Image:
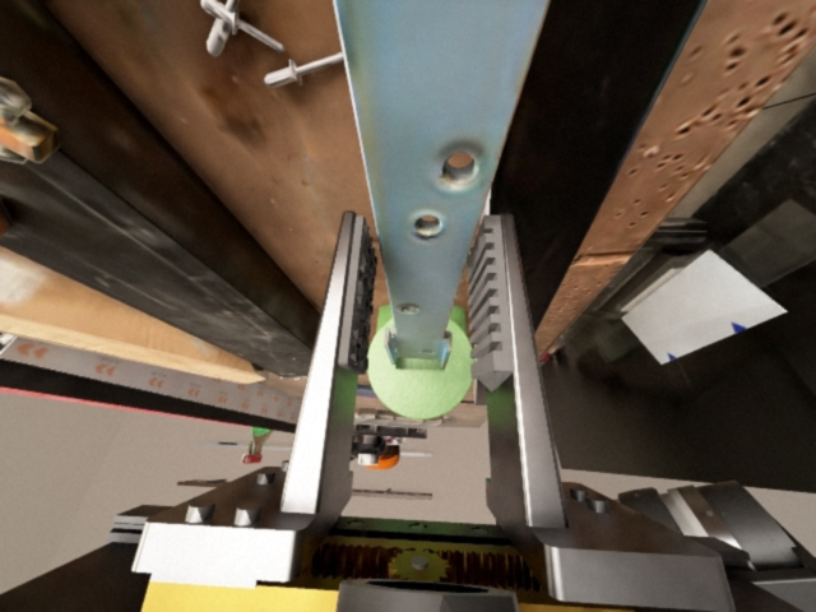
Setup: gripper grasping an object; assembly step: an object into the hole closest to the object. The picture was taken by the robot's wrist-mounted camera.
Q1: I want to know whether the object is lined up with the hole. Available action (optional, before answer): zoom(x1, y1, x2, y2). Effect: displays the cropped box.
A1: zoom(340, 270, 500, 430)
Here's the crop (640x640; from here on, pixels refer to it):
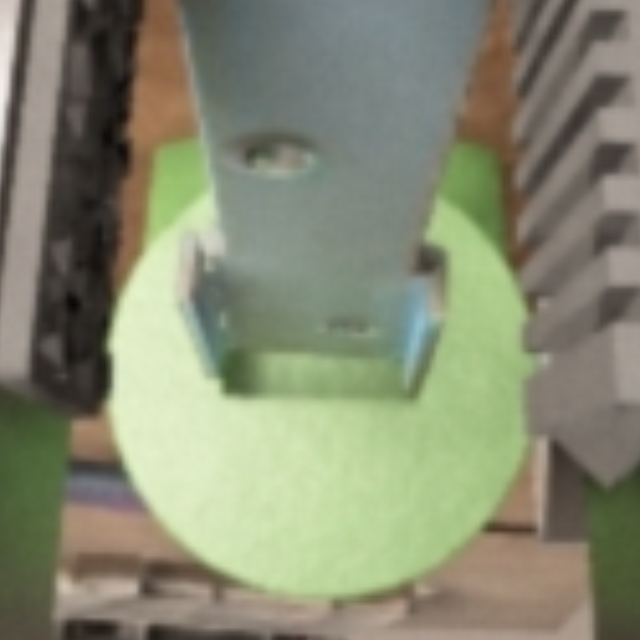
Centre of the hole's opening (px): [320, 367]
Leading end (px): [315, 362]
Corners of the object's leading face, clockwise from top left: [213, 328], [421, 342], [420, 396], [208, 381]
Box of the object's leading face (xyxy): [208, 328, 421, 396]
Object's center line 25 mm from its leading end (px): [315, 327]
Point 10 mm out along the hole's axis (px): [319, 366]
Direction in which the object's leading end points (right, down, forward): [0.03, 0.41, 0.91]
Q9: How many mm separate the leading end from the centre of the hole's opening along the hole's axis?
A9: Hard to tell from nearly end-on: probably 16 to 41 mm. A side view would help.
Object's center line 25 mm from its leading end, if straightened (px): [312, 356]
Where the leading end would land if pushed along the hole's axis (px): [317, 367]
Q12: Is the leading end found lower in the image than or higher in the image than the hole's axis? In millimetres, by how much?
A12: 0.1 mm higher
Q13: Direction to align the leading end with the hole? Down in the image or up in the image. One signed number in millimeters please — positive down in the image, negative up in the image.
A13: +0.1
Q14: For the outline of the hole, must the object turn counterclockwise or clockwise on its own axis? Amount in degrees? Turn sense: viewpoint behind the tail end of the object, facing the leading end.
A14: 2.9° counterclockwise
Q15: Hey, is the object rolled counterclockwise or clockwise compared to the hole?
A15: Clockwise
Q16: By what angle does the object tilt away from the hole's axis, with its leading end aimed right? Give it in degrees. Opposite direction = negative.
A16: -1.2
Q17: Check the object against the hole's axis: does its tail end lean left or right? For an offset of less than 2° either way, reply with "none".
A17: none
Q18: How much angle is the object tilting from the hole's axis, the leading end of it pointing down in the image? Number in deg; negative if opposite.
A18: +10.7
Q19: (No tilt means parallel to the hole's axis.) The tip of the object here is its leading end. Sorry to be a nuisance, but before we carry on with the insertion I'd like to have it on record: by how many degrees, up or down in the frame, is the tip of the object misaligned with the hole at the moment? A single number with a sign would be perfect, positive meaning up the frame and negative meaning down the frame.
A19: -10.7°
